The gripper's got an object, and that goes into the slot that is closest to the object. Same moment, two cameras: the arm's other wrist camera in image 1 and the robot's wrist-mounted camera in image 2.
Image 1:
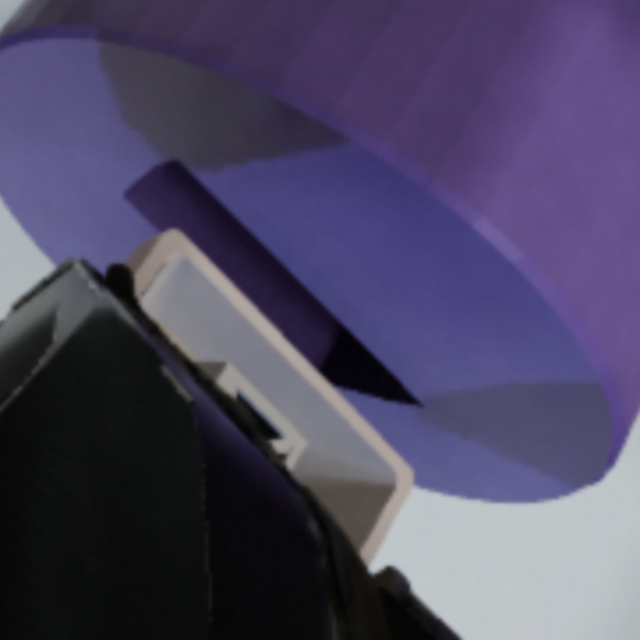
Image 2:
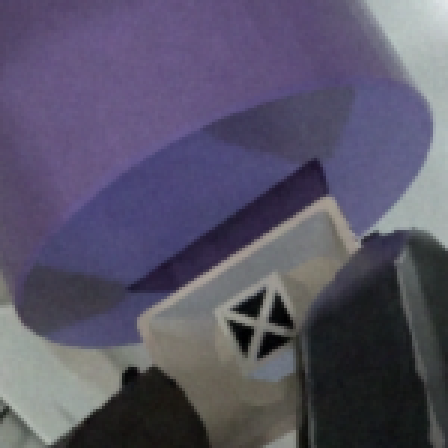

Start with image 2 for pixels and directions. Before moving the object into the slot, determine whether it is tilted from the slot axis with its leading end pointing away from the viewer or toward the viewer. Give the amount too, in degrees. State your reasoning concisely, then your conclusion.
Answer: If it were straight, the object would be seen about 69° from end-on
It's seen about 68° from end-on
Its rear end leans 69 - 68 = 1° toward the viewer, so its leading end points away from the viewer
Final answer: away, 1°

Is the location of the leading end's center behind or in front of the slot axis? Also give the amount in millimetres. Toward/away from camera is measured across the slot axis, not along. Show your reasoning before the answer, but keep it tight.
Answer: Image 2: leading end at (248, 266), slot at (236, 235)
Image 1: leading end at (255, 354), slot at (260, 288)
Let g be the gap along the axis, d the offset away from image 2's camera, and s the offset to the right in image 2
s ≈ -0.4 mm
In image 2 it looks 3.3 mm out along the axis: 0.92 g + 0.39 d = 3.3
In image 1 it looks 1.9 mm across the axis (right is positive): -0.74 d + 0.68 s = 1.9
Solving: g = 4.8 mm, d = -2.9 mm
Final answer: in front, 2.9 mm

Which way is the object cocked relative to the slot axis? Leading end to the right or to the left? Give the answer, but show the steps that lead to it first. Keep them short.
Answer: Leading end at (248, 266)
10 mm back along its center line: (288, 353)
If it were straight, that would be at (292, 352)
The difference has a component of 3.7 px to the left
At about 10.3 px/mm, that's 3.7 / 10.3 = 0.4 mm
Its rear end leans asin(0.4 / 10) = 2° that way, so its leading end points to the right
Final answer: right

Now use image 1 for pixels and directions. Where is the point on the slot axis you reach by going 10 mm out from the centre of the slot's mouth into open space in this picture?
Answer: (181, 414)

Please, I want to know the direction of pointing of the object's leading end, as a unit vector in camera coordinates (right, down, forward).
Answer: [0.53, -0.70, 0.48]

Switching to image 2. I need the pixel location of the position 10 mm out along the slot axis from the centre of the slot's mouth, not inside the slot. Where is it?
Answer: (277, 316)

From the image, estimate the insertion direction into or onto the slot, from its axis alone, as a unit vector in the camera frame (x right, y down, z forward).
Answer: [-0.43, -0.85, 0.29]

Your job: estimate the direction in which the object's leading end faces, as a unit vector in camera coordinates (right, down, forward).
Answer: [-0.40, -0.86, 0.32]

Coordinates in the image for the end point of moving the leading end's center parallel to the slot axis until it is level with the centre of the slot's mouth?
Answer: (227, 227)

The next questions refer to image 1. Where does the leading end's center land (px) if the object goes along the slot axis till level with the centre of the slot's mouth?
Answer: (293, 293)

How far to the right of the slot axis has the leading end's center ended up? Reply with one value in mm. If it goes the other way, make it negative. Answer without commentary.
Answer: 1.9

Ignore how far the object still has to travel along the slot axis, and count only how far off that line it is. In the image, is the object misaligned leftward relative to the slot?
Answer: No
